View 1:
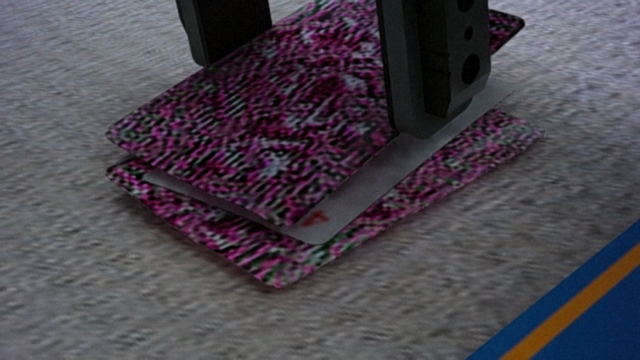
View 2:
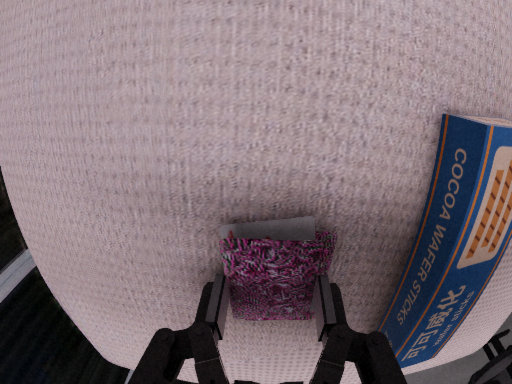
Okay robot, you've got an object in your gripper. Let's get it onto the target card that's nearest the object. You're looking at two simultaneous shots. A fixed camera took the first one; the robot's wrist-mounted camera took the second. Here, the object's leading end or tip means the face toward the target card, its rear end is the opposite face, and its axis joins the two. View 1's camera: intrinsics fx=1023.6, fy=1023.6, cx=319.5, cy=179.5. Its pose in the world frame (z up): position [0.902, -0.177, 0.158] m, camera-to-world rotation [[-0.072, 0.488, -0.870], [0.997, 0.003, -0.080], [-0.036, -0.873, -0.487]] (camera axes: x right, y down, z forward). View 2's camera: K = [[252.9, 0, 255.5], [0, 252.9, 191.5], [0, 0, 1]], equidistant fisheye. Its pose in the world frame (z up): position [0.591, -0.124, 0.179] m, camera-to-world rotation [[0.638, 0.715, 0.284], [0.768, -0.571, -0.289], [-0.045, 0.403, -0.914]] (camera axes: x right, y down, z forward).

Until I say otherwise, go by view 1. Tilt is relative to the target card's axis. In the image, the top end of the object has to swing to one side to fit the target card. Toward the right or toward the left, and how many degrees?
Toward the right, 6°
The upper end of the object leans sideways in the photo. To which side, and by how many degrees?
Left, 6°
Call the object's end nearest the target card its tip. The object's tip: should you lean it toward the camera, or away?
toward
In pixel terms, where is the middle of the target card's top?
(327, 121)
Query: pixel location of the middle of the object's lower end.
(324, 86)
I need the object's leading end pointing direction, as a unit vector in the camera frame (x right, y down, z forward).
[0.14, 0.78, 0.61]
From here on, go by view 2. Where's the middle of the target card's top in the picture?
(273, 276)
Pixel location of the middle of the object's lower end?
(272, 285)
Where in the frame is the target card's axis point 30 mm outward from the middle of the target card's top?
(273, 310)
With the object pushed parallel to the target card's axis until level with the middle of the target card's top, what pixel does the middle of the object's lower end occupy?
(272, 276)
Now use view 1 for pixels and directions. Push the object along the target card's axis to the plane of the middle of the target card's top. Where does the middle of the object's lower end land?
(325, 120)
